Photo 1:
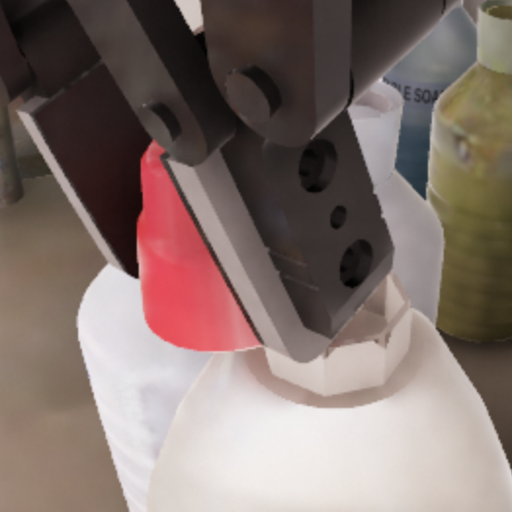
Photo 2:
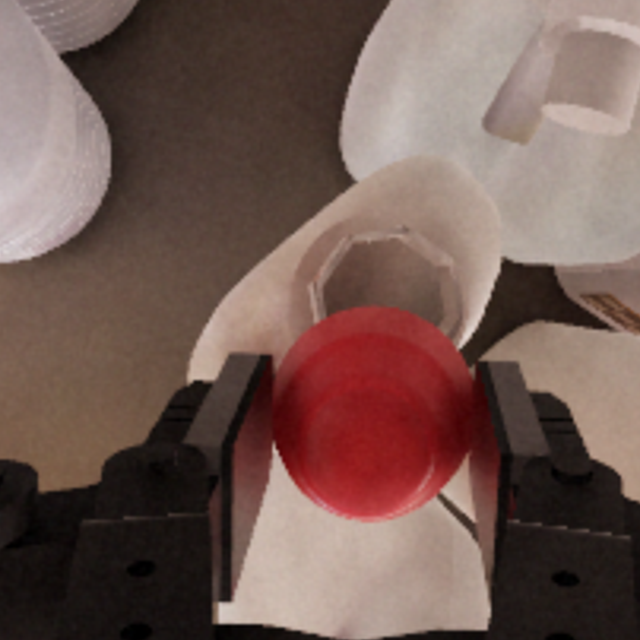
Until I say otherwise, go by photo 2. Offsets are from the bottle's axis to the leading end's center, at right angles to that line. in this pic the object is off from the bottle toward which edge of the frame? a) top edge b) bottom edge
b
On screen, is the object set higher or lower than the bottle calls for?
lower
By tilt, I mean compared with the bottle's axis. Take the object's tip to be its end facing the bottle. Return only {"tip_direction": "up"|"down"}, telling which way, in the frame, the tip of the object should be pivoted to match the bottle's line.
{"tip_direction": "down"}
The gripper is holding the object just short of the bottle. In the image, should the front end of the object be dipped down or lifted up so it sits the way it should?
down
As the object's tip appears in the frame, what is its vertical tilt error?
Tip tilted up
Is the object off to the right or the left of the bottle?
It's off to the left.
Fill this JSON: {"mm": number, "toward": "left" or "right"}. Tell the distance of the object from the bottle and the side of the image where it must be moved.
{"mm": 4.7, "toward": "right"}
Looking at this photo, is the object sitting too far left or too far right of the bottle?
It's sitting too far left.
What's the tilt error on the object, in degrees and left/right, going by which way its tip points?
10° right
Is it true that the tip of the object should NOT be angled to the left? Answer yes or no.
no
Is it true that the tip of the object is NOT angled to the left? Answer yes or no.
yes
